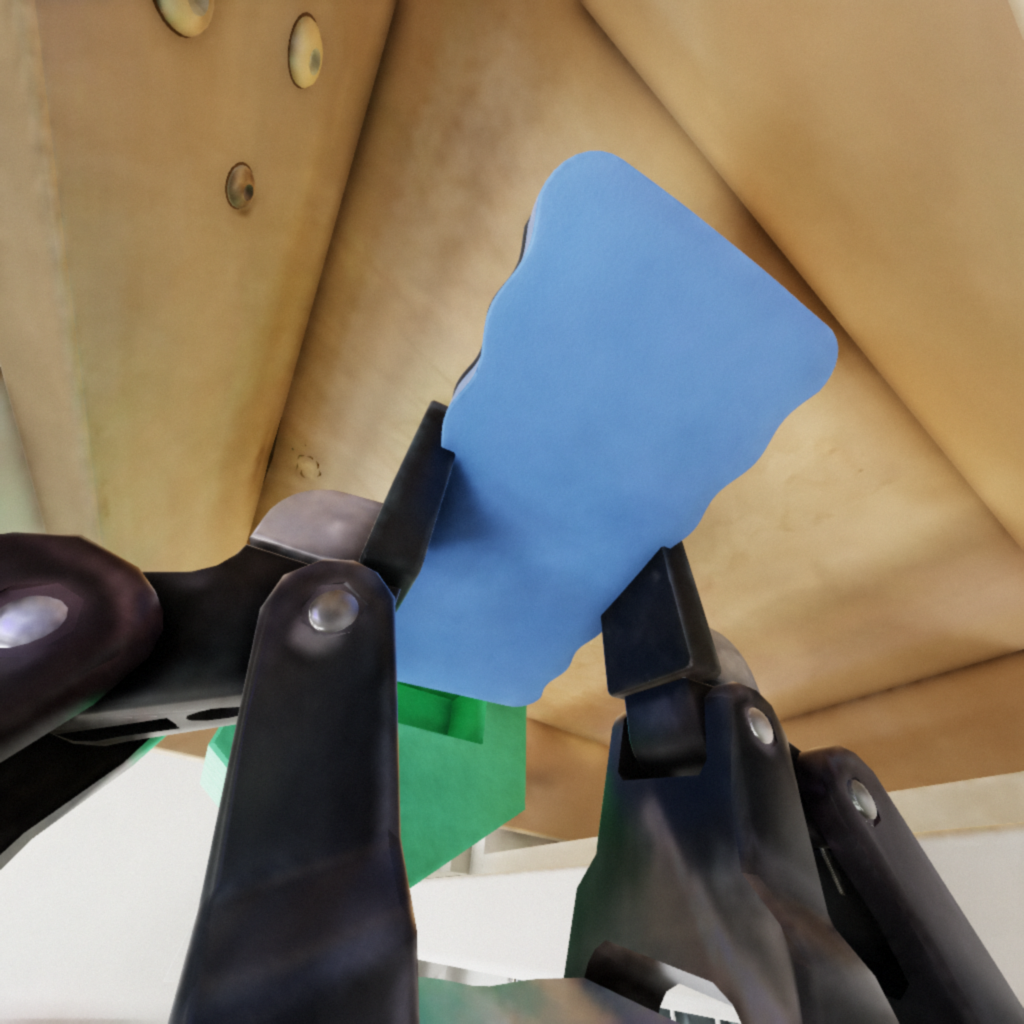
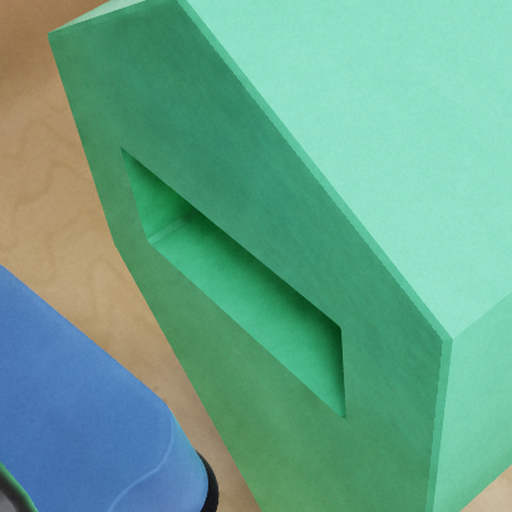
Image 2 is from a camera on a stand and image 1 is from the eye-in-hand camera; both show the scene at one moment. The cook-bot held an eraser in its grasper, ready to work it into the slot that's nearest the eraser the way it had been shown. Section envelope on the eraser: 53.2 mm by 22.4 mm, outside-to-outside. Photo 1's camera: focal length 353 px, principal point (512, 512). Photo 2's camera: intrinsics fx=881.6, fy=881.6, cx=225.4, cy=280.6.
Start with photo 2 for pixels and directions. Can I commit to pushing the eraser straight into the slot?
No. Tilt the eraser's rear end 11 deg up in the image and 5 deg closer to the camera, pivoting on its leading end. Then push it straight in.
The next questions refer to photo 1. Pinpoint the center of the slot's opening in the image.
(414, 685)
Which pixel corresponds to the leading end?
(446, 656)
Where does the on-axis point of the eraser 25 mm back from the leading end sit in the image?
(481, 599)
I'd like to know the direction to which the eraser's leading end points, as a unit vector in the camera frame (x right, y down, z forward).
[-0.45, 0.77, 0.44]
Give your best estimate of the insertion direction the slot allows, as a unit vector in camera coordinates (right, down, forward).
[-0.54, 0.63, 0.56]
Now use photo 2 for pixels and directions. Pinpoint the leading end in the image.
(106, 360)
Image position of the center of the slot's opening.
(227, 277)
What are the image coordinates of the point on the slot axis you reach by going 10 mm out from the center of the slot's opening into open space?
(178, 310)
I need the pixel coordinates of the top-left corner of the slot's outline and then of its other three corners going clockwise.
(119, 145), (342, 328), (346, 422), (146, 240)
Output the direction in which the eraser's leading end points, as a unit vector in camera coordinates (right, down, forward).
[0.68, -0.69, 0.25]
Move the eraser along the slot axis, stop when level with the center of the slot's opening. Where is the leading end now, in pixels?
(227, 276)
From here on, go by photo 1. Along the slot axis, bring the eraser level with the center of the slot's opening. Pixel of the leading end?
(414, 685)
